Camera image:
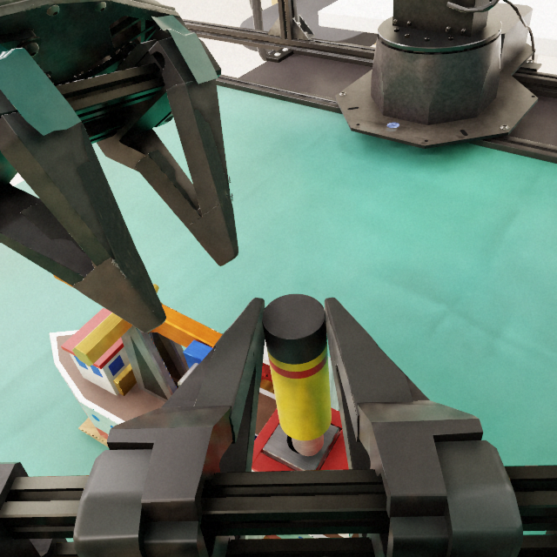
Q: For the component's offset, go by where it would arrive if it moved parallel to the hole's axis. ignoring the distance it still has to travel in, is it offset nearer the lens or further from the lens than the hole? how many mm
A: nearer the lens, 4 mm
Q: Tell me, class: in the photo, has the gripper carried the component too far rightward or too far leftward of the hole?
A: It has carried it too far rightward.
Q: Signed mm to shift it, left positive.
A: 2 mm
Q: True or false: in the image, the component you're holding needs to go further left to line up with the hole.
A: True
